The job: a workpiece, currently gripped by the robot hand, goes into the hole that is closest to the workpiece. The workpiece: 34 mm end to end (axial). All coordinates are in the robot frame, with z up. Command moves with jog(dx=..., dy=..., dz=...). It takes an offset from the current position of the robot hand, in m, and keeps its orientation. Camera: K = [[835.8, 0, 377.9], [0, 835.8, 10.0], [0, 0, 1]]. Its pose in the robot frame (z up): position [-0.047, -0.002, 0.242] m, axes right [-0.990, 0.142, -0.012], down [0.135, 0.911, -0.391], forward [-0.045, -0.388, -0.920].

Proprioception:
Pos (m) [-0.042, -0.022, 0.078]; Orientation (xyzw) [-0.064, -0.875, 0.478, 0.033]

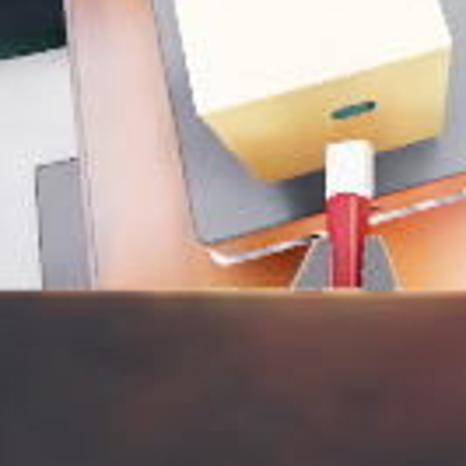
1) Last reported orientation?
[-0.064, -0.875, 0.478, 0.033]
